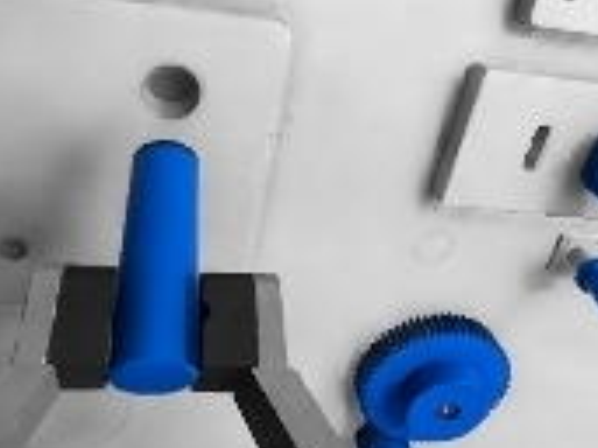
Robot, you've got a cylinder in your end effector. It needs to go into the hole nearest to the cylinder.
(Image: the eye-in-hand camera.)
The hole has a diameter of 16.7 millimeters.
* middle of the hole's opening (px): [170, 93]
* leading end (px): [165, 161]
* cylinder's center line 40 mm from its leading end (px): [155, 327]
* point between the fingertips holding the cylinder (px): [158, 274]
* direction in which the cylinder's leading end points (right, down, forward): [-0.05, -0.69, 0.72]
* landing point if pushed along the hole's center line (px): [169, 108]
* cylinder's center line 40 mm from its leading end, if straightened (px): [158, 274]
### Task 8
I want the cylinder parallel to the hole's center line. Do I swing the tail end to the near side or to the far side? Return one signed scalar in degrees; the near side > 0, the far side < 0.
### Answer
21
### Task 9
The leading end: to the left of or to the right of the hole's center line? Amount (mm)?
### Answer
left, 0.2 mm
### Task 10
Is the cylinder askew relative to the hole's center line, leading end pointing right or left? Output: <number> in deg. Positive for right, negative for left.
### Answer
0
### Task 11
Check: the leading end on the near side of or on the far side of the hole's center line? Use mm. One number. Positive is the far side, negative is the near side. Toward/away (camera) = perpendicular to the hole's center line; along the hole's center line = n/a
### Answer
4.8
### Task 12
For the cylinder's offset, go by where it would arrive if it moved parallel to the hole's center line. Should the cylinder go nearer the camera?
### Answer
Yes
